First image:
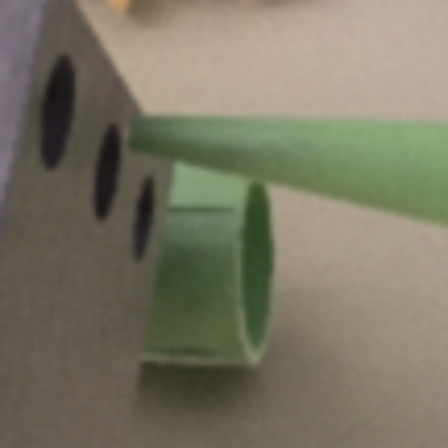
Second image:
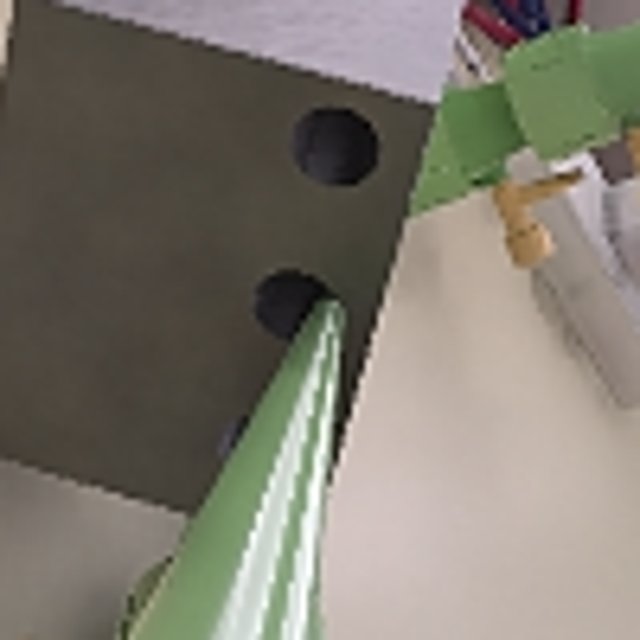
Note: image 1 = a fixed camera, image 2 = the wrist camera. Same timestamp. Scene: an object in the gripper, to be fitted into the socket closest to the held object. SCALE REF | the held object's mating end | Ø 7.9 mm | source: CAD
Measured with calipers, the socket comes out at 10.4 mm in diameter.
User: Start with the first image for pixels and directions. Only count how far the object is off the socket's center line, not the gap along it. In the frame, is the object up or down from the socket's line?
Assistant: It's up from the line in the frame.
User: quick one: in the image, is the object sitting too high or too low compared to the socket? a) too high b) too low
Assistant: a
